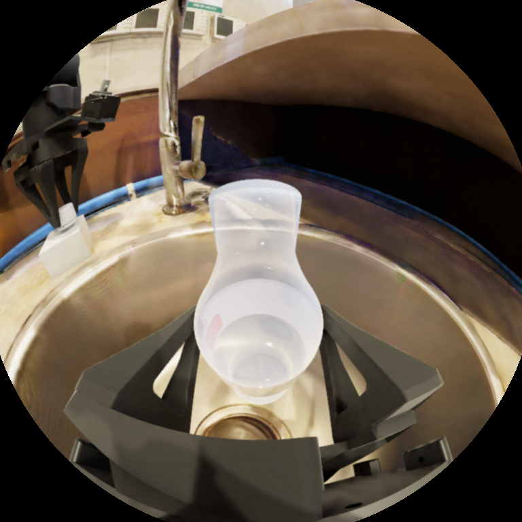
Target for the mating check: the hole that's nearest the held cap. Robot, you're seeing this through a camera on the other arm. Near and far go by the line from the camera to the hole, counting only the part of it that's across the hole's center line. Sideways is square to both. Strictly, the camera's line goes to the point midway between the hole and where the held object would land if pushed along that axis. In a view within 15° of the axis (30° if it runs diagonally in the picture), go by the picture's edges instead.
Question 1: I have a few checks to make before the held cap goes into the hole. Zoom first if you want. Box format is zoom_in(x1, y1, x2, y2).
zoom_in(10, 160, 110, 260)
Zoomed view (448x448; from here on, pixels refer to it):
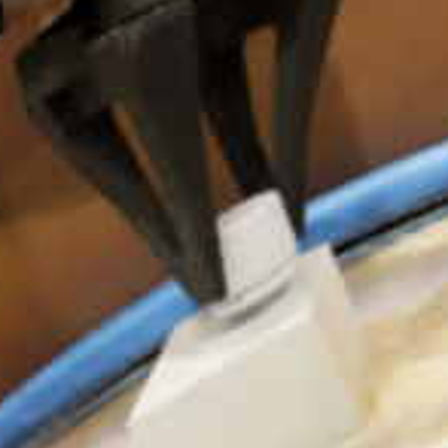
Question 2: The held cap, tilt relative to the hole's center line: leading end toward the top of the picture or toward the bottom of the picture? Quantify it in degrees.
up, 1°
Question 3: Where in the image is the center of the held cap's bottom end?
(257, 287)
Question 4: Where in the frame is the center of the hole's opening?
(248, 304)
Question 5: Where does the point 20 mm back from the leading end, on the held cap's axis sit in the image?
(231, 221)
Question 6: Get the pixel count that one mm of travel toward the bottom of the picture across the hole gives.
3.4
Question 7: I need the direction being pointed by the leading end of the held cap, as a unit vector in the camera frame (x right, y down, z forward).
[-0.01, 0.78, 0.63]
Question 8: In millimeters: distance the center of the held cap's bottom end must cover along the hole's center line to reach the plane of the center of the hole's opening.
2.4 mm
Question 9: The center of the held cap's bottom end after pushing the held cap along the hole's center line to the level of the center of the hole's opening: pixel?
(261, 295)
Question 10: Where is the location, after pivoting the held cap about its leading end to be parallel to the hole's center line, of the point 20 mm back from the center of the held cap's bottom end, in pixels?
(232, 221)
